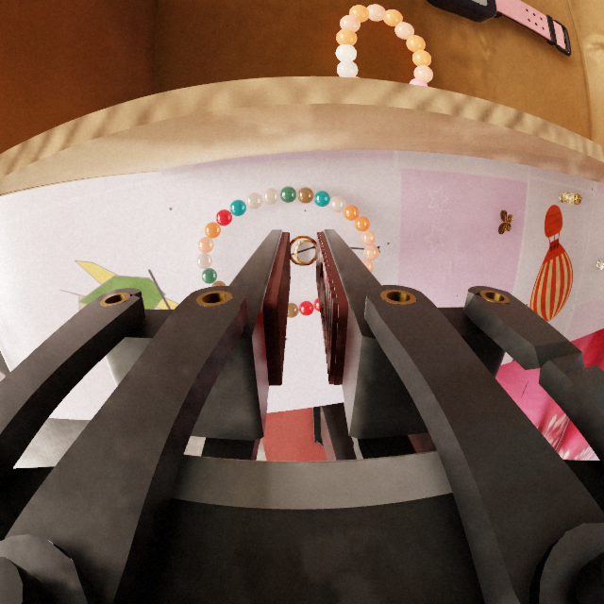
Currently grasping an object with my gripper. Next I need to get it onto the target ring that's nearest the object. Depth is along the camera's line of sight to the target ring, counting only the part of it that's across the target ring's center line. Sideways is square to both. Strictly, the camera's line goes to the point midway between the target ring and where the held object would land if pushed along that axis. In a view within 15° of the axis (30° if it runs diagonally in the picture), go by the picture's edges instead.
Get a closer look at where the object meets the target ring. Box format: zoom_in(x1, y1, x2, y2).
zoom_in(250, 180, 350, 280)
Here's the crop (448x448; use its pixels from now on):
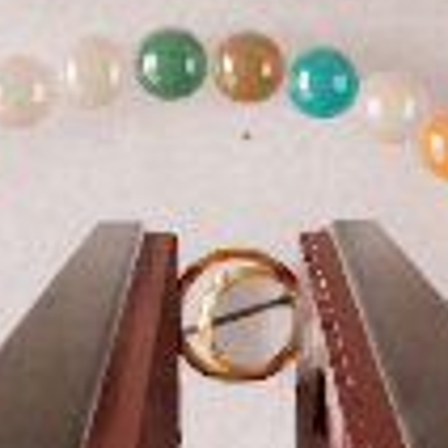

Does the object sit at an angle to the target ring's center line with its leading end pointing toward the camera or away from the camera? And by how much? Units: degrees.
Can't tell exactly from this view: somewhere between 9.0 degrees away and 39.0 degrees away. I'd look again from closer, or from another side.

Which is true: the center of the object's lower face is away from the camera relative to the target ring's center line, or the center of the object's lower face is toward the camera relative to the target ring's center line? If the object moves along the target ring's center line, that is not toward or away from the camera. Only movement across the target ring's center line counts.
Toward

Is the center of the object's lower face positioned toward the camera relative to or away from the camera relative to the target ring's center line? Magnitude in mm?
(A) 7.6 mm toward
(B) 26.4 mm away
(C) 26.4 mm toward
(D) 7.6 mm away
A

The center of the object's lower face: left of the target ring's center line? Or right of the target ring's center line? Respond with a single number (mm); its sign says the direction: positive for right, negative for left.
-0.8
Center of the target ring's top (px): (254, 321)
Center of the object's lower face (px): (241, 313)
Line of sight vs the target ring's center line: 16.9 degrees
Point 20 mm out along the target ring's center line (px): (286, 374)
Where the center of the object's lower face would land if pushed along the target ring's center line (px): (213, 266)
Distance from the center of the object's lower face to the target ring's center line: 7.7 mm
